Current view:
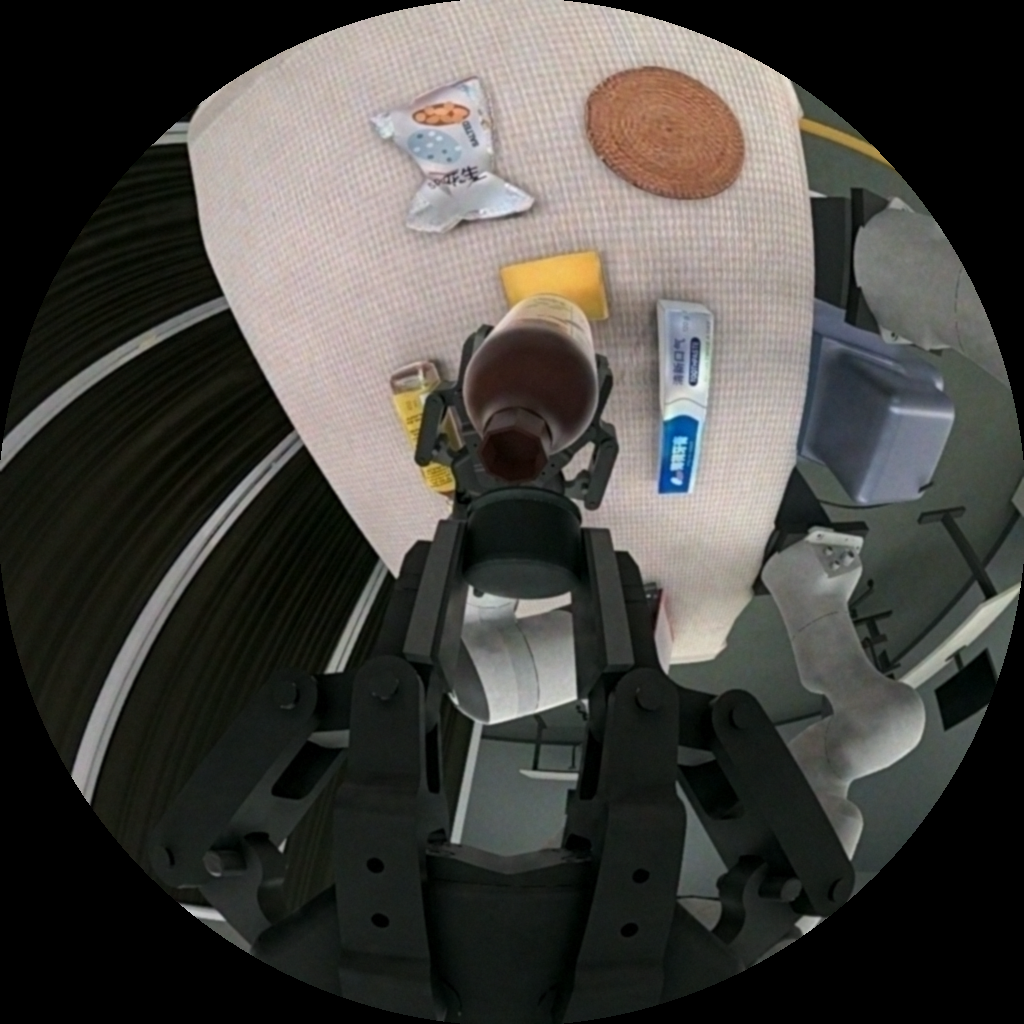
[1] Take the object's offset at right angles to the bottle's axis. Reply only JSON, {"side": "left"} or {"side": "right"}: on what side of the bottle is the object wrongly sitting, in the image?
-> {"side": "right"}
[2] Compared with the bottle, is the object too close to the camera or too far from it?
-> Too close
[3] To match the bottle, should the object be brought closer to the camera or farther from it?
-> Farther
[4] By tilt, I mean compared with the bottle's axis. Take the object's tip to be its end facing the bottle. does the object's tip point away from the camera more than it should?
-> no
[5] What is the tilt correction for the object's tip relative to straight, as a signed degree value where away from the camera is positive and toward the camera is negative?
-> +15°
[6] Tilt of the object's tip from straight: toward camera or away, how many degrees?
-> Toward, 15°
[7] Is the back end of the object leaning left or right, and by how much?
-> Right, 6°
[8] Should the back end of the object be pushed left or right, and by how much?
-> Left, 6°
